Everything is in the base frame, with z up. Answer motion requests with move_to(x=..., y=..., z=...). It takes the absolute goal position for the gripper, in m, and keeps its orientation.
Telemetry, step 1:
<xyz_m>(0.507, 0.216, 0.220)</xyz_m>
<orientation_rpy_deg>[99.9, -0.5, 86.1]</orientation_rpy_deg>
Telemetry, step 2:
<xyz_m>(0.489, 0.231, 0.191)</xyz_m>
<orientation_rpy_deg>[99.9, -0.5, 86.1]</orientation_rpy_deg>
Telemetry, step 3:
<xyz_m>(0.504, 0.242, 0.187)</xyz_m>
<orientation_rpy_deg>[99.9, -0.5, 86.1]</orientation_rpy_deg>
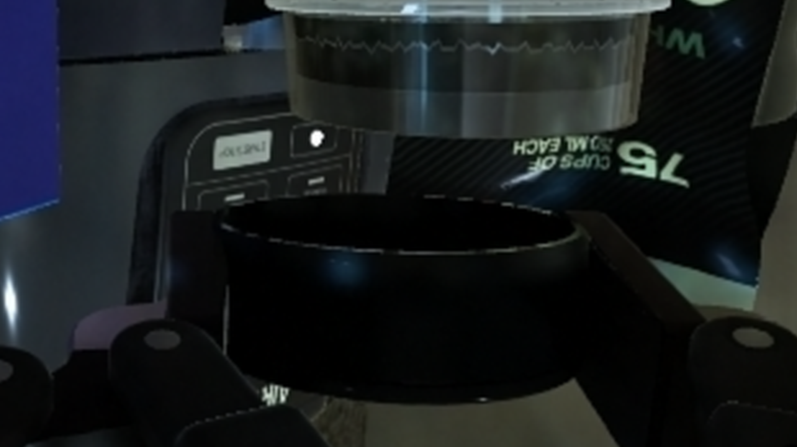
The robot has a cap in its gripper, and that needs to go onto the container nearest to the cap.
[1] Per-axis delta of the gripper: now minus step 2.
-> (0.015, 0.011, -0.004)

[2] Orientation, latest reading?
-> [99.9, -0.5, 86.1]

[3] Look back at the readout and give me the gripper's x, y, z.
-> (0.504, 0.242, 0.187)
